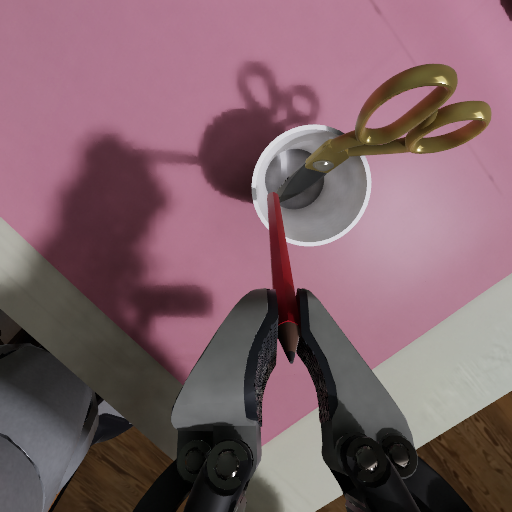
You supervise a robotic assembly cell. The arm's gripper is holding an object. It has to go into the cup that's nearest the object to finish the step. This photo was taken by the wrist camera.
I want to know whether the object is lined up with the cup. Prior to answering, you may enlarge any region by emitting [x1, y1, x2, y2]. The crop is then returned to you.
[130, 0, 440, 310]
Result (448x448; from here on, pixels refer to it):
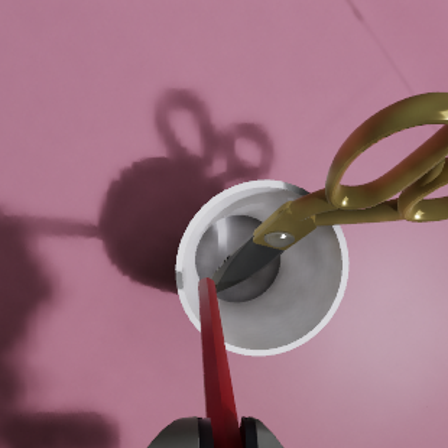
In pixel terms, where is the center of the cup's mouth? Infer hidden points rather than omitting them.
x=261, y=271
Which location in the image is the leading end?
x=206, y=286
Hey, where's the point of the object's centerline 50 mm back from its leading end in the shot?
x=210, y=323
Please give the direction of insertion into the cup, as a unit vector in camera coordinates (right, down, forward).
[0.00, -0.28, 0.96]
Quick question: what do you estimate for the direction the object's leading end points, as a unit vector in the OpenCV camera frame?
[0.01, -0.43, 0.90]
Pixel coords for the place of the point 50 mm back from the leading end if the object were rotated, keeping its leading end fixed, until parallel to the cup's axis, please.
x=212, y=301
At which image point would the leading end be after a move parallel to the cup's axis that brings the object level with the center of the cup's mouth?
x=205, y=283
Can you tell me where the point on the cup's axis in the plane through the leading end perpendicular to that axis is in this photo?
x=264, y=273
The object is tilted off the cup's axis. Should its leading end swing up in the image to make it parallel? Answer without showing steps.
No
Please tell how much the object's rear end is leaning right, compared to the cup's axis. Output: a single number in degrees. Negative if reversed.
-1
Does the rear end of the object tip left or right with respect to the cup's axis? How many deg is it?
Left, 1°
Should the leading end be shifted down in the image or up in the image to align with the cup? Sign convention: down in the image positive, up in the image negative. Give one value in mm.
-5.7
